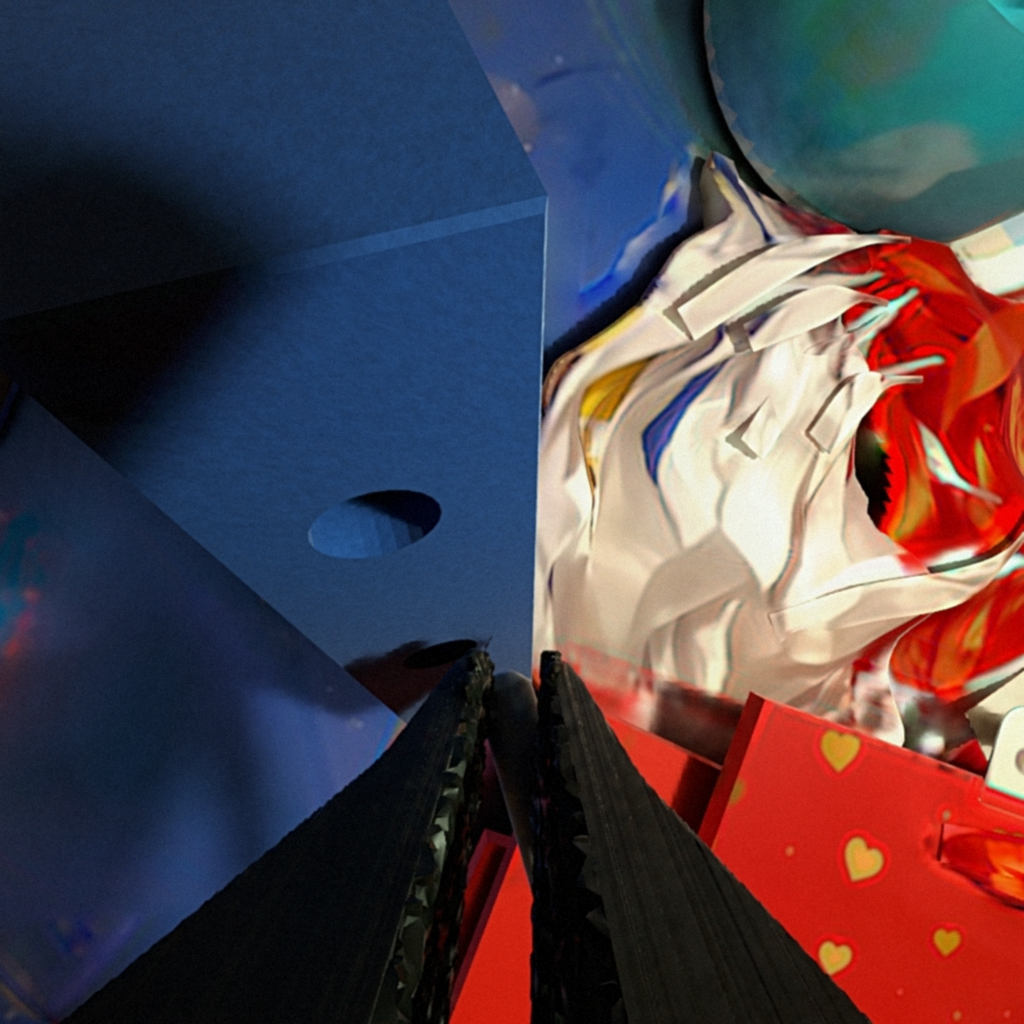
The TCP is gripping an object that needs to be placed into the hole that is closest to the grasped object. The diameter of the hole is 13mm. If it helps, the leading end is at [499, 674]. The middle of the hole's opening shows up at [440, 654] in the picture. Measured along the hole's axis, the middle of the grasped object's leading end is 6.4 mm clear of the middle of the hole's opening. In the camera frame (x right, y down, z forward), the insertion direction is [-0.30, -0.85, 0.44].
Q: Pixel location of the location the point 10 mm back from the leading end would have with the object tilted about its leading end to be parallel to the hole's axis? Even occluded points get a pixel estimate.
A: [517, 734]

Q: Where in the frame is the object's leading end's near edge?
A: [500, 676]

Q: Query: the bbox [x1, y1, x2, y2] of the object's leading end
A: [476, 667, 521, 682]

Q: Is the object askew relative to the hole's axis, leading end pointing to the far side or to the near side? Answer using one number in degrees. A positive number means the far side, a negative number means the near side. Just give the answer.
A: -17

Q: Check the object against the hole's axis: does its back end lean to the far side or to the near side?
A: far side

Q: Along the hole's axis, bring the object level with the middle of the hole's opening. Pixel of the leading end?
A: [488, 638]

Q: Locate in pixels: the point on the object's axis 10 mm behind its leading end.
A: [516, 734]
